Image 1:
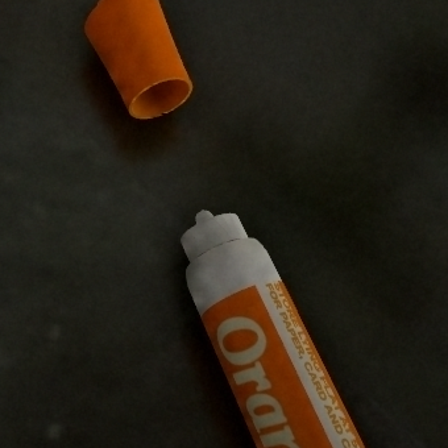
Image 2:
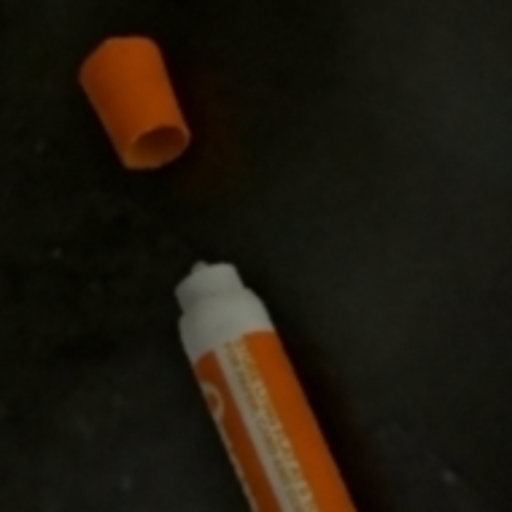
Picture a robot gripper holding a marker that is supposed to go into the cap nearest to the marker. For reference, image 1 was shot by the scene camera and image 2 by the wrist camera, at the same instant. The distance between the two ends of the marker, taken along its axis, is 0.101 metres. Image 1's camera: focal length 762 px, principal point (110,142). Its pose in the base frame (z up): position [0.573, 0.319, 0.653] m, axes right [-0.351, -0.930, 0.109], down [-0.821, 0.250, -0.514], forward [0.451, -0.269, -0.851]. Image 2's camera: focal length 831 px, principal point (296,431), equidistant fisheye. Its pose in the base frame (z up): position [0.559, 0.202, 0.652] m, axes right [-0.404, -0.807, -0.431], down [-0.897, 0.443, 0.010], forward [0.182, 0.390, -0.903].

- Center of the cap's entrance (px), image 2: (155,147)
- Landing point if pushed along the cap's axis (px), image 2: (150,155)
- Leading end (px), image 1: (200,211)
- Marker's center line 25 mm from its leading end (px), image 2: (246,377)

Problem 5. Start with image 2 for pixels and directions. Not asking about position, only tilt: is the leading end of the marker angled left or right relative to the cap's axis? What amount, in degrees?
1 deg right

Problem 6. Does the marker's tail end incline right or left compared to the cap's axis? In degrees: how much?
1 deg left
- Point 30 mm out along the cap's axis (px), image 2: (209,269)
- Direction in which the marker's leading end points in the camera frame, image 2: [-0.40, -0.90, 0.19]
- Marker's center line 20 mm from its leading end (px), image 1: (243,302)
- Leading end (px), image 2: (197,263)
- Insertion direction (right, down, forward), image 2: [-0.40, -0.90, 0.18]

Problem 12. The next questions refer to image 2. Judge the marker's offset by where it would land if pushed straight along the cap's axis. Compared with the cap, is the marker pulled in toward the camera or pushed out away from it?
Pushed out

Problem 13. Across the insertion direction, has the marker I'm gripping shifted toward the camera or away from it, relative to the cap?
It has shifted away from the camera.
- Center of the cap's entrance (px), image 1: (160,98)
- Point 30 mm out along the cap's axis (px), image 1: (218,218)
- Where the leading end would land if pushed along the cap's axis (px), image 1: (150,103)
